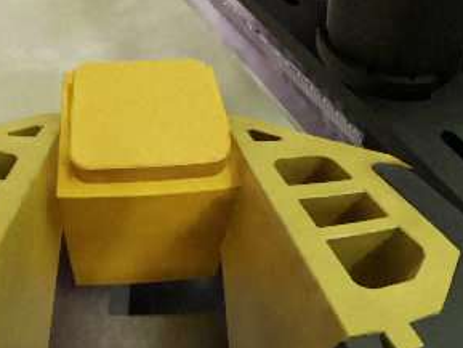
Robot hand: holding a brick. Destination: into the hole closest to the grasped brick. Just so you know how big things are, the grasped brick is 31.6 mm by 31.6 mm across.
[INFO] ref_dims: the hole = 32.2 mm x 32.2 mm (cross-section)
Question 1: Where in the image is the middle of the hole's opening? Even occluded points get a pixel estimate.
[179, 253]
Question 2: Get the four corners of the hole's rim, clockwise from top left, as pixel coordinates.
[117, 204], [240, 194], [254, 306], [108, 315]
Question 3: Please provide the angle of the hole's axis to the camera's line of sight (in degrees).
27.6
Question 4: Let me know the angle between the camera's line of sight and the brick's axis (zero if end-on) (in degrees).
29.6
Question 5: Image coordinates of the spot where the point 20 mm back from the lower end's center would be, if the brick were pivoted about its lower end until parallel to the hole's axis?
[127, 179]
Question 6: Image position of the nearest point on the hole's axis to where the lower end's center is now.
[178, 247]
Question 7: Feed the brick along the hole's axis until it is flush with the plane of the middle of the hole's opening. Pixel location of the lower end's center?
[142, 232]
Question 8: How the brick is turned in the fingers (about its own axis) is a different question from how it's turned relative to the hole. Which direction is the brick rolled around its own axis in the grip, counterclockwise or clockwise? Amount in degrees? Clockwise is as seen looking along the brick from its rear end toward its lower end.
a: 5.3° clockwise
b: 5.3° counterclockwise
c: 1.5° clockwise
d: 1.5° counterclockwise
b
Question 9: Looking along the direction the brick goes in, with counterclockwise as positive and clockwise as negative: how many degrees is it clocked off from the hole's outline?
6.3°
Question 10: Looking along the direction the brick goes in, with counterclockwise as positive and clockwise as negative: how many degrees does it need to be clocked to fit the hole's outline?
-6.3°
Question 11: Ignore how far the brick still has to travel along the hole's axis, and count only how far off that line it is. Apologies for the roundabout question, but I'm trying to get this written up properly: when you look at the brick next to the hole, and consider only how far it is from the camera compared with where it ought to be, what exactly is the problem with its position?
It's too far from the camera
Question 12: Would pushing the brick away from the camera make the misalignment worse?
Yes
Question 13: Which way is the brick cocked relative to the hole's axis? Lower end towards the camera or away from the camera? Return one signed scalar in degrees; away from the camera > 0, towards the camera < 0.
3.1
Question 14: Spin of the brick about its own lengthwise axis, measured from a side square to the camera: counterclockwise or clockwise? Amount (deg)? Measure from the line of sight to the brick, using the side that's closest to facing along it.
6.5° counterclockwise
